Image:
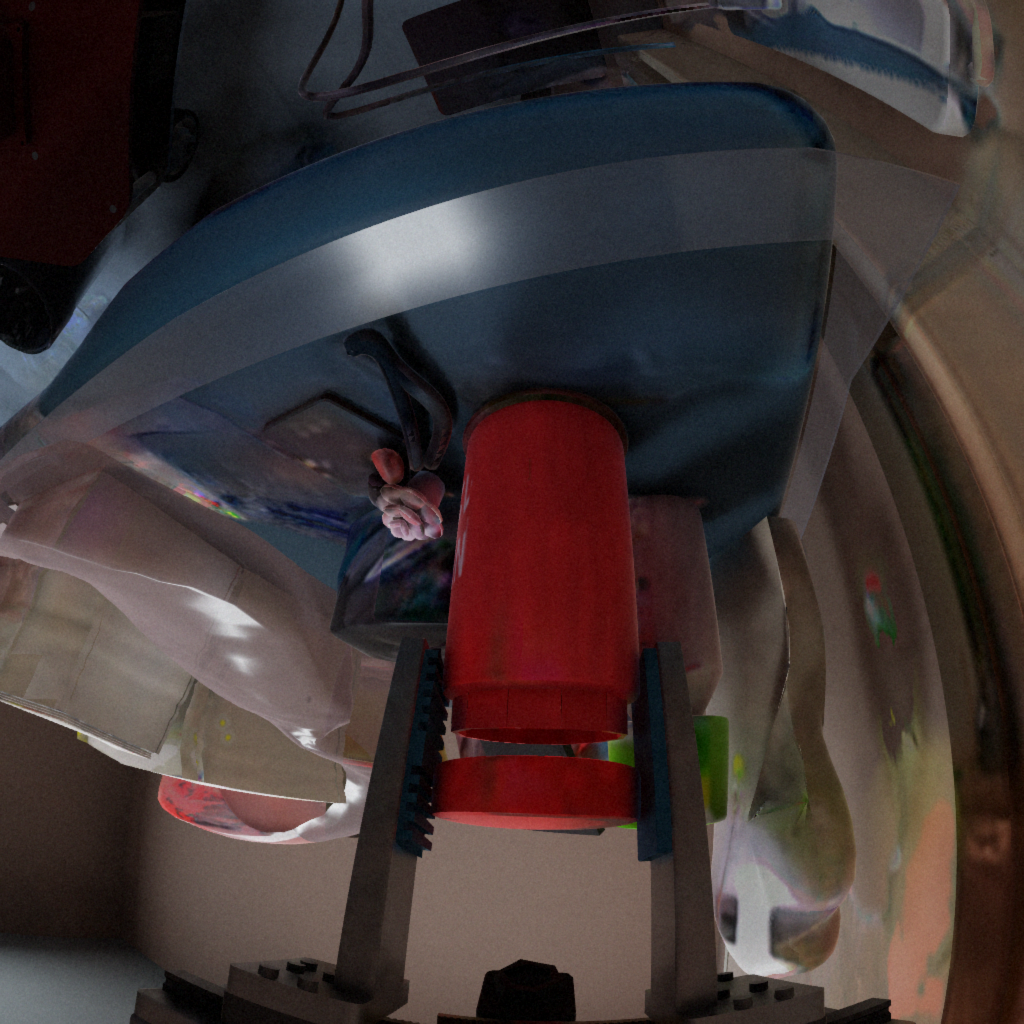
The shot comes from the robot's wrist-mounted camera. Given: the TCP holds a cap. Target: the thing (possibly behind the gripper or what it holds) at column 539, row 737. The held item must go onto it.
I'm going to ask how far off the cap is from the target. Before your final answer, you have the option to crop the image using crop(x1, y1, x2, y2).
crop(440, 620, 800, 980)
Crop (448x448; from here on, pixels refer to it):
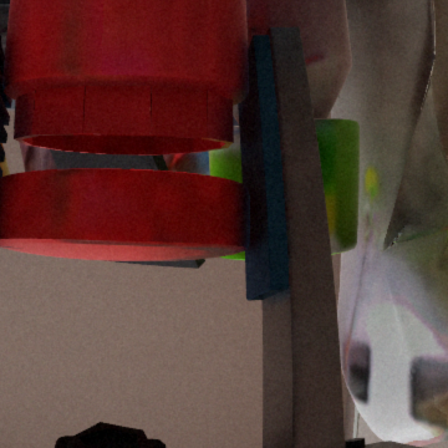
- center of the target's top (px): (124, 146)
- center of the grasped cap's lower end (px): (120, 192)
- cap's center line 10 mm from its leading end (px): (118, 243)
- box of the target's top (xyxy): [14, 133, 232, 154]
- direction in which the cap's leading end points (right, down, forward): [0.05, -0.77, 0.64]
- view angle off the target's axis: 85 deg
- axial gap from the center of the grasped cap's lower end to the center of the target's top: 9.0 mm
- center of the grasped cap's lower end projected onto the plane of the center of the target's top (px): (122, 146)
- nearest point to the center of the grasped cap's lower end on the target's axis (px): (122, 192)

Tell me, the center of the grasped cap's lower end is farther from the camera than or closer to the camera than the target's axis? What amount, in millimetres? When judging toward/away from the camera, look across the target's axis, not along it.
Can't tell exactly from this view: probably between 2.0 mm closer and 10.0 mm farther. A closer look or another angle would help.

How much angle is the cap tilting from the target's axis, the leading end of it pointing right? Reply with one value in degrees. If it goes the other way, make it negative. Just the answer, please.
0

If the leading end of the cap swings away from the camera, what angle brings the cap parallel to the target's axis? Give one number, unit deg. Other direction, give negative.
-9

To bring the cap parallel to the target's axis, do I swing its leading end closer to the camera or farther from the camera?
closer
